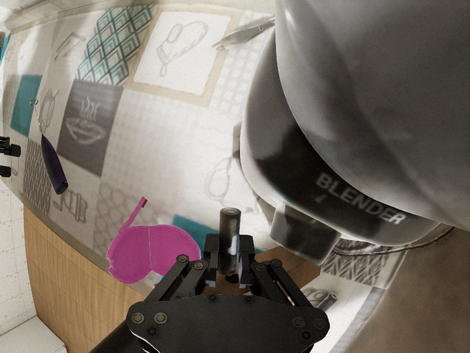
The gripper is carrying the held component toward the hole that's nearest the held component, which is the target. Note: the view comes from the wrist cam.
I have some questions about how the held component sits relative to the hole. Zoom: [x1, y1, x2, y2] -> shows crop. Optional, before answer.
[160, 190, 280, 310]
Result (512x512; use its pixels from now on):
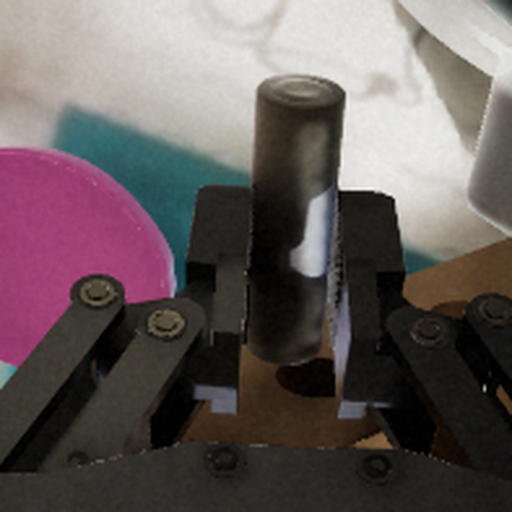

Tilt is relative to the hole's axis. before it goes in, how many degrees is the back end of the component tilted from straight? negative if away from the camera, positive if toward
+9°

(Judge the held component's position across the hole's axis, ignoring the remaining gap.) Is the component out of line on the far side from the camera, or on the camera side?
On the camera side, 2.3 mm.

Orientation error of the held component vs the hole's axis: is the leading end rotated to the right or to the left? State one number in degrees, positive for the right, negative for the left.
-1

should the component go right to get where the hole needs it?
yes

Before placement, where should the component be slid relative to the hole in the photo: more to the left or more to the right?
It should be slid more to the right.
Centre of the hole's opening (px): (316,376)
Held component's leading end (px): (283,348)
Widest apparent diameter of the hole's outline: 83 px
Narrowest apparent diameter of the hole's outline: 40 px
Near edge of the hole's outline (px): (316,397)
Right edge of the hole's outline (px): (358,378)
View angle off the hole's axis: 60°
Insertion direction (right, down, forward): [-0.06, 0.99, 0.08]
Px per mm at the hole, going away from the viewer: 2.8
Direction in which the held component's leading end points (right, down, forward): [-0.07, 0.97, 0.24]
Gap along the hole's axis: 0.0066 m
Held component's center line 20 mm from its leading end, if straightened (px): (289,240)
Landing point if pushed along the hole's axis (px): (281,381)
